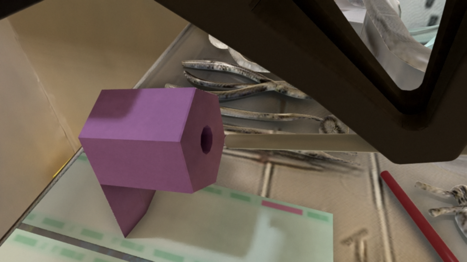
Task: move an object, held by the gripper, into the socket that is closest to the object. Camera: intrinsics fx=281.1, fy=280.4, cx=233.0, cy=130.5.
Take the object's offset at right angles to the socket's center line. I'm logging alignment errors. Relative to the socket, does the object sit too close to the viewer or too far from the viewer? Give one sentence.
It sits too far from the viewer.
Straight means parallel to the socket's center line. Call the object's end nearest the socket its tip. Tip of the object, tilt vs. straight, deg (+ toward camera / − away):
-11°
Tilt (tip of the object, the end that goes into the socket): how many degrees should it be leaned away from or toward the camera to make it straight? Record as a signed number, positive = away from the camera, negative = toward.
-11°
